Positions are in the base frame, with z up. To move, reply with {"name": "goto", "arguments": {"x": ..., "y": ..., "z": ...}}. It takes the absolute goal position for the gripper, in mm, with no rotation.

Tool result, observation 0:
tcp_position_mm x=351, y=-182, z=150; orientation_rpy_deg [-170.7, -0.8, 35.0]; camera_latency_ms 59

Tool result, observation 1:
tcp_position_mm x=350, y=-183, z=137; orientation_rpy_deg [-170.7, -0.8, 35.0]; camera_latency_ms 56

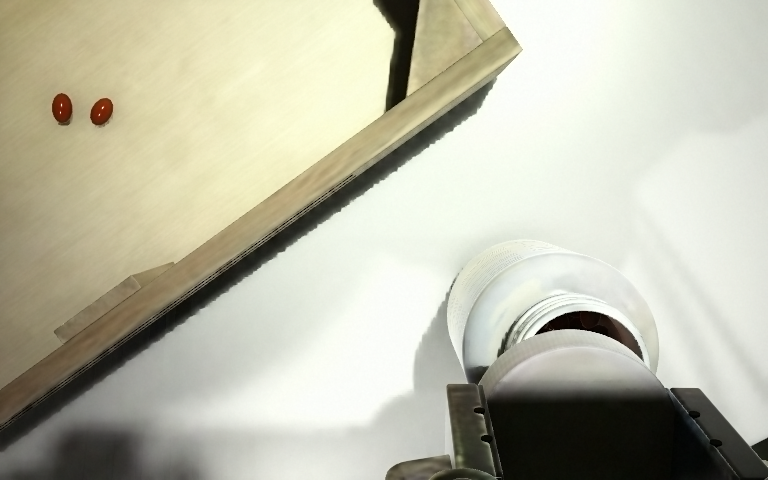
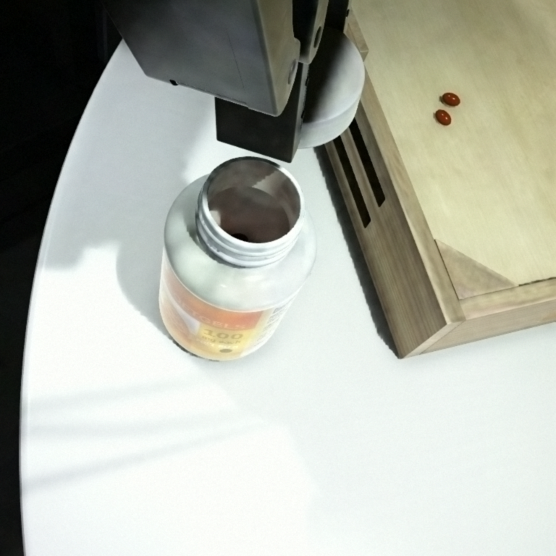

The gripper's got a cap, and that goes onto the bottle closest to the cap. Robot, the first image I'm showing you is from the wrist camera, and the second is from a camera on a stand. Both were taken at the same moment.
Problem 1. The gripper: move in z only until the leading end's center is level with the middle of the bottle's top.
{"name": "goto", "arguments": {"x": 350, "y": -183, "z": 97}}

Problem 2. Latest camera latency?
56 ms
